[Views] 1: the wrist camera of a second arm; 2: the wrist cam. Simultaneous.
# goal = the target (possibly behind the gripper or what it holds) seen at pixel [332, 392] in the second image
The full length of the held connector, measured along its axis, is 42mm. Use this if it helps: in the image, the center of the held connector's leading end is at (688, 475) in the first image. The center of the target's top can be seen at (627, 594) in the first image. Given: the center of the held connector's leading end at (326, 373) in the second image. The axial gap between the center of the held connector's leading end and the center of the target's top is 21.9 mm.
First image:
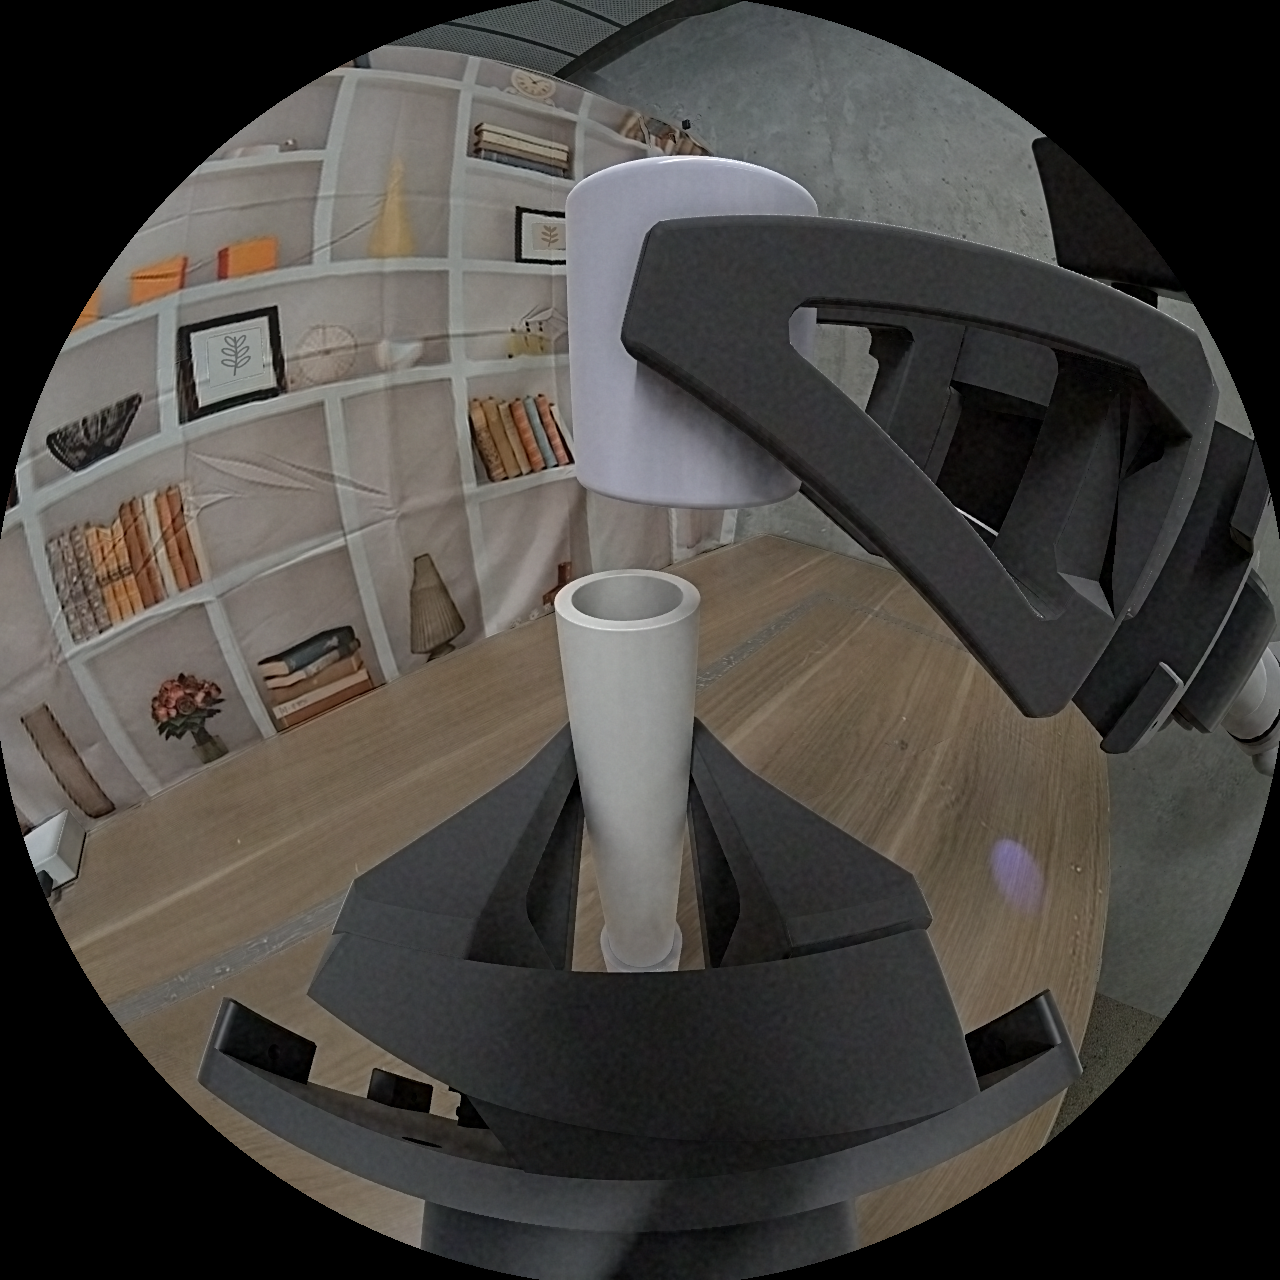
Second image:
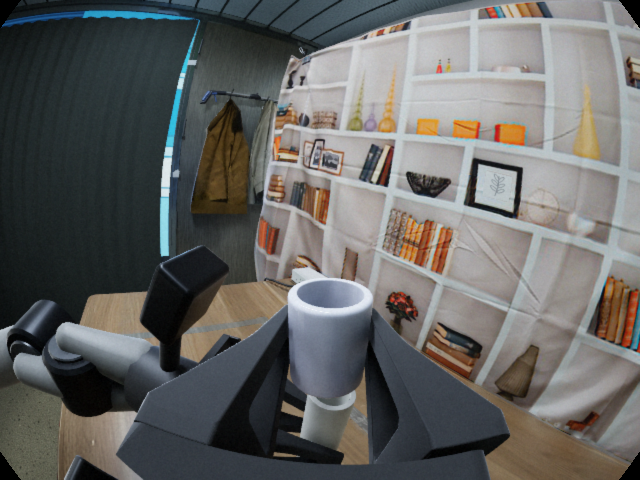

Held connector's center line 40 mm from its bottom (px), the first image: (691, 211)
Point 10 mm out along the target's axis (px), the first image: (625, 540)
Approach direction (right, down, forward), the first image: [0.02, 0.87, 0.50]
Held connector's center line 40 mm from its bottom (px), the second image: (330, 297)
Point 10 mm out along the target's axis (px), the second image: (335, 379)
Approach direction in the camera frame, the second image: [-0.13, 0.96, 0.23]
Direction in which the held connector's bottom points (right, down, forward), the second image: [-0.03, 0.97, 0.23]
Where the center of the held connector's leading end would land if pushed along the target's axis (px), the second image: (320, 403)
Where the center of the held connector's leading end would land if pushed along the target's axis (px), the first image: (685, 606)
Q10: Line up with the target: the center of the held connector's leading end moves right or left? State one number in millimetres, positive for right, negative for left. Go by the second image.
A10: 4.9
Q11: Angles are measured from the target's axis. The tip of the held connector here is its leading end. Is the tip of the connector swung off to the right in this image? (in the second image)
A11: Yes.
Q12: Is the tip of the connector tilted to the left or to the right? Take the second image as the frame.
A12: The tip is tilted to the right.
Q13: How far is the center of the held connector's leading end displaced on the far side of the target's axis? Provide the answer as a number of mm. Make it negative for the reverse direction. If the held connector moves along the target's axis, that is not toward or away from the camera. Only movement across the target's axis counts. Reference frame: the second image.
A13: -10.1
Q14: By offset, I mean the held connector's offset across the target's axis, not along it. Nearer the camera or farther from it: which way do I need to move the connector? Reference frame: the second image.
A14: Farther from it.
